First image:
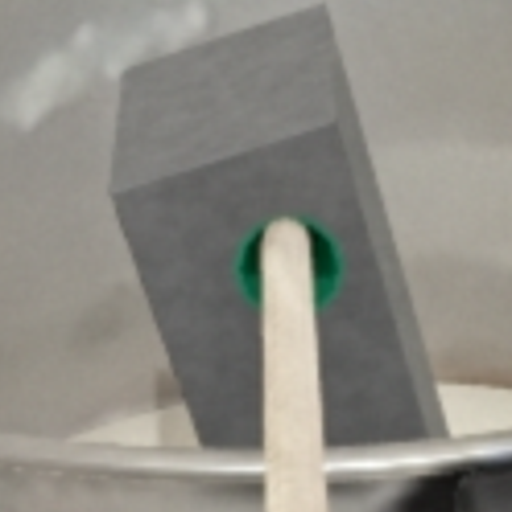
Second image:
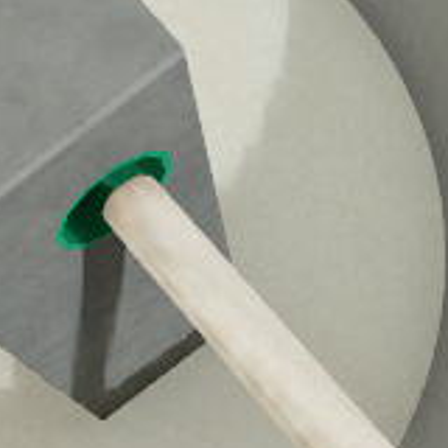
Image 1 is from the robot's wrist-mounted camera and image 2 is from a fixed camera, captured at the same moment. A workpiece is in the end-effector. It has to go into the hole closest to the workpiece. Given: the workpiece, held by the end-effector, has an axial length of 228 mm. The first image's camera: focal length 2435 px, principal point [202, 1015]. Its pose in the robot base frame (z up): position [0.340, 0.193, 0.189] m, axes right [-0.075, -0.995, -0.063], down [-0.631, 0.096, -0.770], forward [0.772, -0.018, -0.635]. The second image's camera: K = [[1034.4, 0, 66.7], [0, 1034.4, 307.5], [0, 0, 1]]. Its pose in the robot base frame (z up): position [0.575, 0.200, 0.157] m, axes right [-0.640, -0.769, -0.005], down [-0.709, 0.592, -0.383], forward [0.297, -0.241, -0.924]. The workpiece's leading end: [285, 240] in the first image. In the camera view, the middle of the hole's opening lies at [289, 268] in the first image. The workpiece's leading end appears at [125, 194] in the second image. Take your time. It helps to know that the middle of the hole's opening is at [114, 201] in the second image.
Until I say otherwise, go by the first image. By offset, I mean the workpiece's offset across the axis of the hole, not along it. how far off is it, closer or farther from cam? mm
closer, 4.0 mm
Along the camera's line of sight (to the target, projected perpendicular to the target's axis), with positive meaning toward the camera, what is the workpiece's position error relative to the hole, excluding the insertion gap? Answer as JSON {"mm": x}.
{"mm": 4.0}
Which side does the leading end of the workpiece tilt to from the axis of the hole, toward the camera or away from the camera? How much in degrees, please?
Away, 5 degrees
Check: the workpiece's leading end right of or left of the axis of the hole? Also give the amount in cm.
Left, 0.03 cm
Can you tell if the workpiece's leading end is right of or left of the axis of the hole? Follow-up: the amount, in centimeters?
Left, 0.03 cm
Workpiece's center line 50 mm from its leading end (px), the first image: [289, 400]
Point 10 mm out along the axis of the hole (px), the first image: [290, 304]
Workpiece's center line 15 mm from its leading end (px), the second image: [242, 330]
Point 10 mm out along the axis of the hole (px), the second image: [185, 290]
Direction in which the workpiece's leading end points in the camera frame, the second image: [-0.57, -0.72, 0.39]
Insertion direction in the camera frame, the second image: [-0.57, -0.76, 0.32]
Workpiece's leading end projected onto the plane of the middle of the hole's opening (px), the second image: [113, 180]
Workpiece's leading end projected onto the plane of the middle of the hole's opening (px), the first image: [285, 234]
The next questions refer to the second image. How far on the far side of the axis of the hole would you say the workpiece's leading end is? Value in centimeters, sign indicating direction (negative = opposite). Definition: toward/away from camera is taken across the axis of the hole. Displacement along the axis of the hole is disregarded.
-0.38
